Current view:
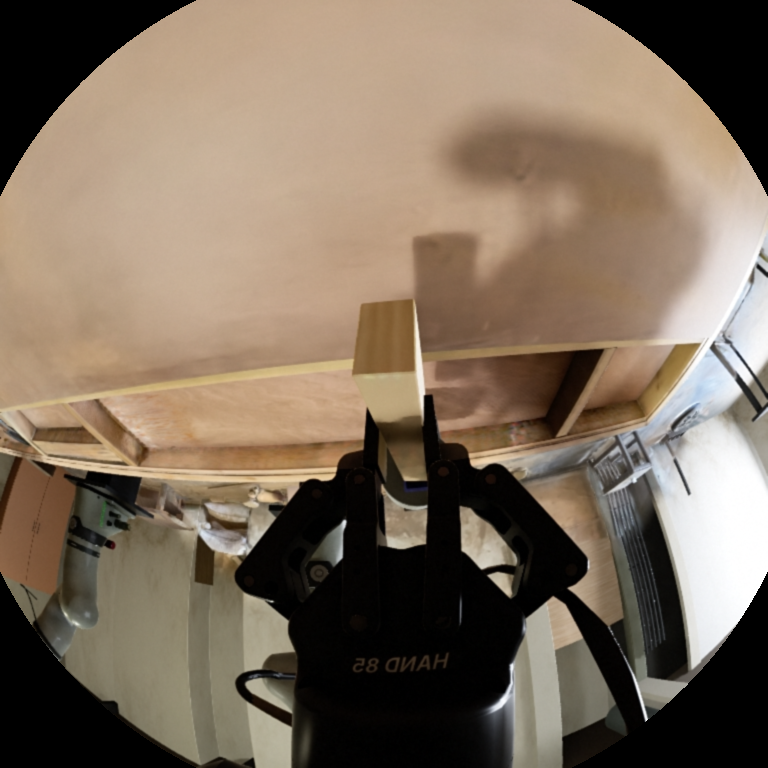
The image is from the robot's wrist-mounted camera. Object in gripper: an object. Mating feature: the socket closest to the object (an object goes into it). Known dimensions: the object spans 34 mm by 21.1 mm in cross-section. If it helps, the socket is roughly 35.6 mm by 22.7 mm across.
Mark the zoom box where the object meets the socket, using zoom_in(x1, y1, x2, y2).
zoom_in(360, 380, 500, 520)
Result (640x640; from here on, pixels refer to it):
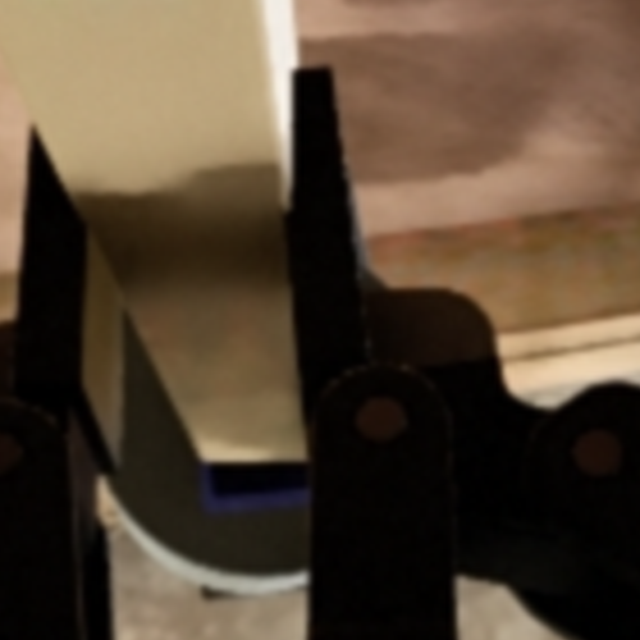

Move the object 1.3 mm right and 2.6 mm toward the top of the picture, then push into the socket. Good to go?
Not yet. That move goes the wrong way. Tilt the object's rear end 6 degrees right and 3 degrees toward the bottom of the picture, pivoting on its leading end. Turn it 5 degrees counterclockwise, as seen from its rear end. Shift the object 1.3 mm right and 2.6 mm toward the bottom of the picture. Then push it straight in.

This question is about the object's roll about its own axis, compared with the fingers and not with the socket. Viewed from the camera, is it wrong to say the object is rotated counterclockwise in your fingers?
Yes
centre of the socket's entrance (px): (264,402)
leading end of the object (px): (261,371)
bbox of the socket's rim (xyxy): [198, 310, 331, 496]
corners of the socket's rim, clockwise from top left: (198,319), (312,310), (331,485), (213,496)
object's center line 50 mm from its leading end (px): (239,283)
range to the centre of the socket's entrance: 26.5 cm
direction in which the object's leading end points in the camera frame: [0.17, 0.51, 0.85]

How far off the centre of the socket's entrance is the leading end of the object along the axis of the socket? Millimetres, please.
Can't tell exactly from nearly end-on: probably 6 to 33 mm. A look from the side would settle it.
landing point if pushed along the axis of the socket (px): (257,389)
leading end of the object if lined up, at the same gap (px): (268,385)
